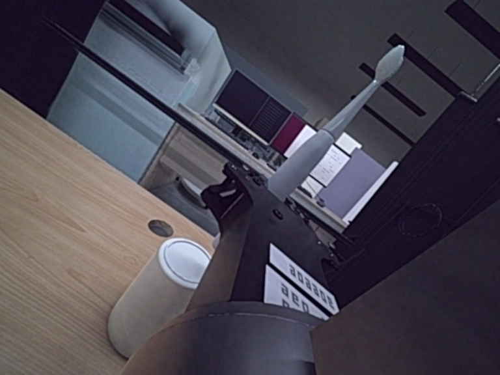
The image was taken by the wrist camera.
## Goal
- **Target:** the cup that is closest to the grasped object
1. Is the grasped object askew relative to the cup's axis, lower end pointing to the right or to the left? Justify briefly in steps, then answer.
Lower end at [221, 249]
50 mm back along its center line: [255, 212]
If it were straight, that would be at [251, 210]
The difference has a component of 4.9 px to the right
At about 1.07 px/mm, that's 4.9 / 1.07 = 4.6 mm
Its rear end leans asin(4.6 / 50) = 5° that way, so its lower end points to the left
=> Left
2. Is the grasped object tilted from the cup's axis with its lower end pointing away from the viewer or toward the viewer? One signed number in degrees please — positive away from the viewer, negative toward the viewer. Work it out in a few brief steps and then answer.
If it were straight, the grasped object would be seen about 60° from end-on
It's seen about 62° from end-on
Its rear end leans 62 - 60 = 2° away from the viewer, so its lower end points toward the viewer
=> -2
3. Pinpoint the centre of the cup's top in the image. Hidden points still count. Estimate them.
[190, 260]
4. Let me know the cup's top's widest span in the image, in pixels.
64 px
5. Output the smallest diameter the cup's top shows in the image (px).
42 px
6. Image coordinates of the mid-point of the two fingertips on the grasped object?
[271, 193]
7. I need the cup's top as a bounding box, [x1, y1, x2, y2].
[158, 237, 217, 288]
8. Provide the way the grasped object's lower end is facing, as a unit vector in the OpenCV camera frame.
[-0.66, 0.73, 0.16]
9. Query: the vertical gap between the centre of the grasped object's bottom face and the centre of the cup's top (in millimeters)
31.8 mm
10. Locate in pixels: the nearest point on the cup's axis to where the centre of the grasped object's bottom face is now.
[207, 237]
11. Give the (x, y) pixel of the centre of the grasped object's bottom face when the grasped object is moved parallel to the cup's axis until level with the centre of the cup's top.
[203, 272]
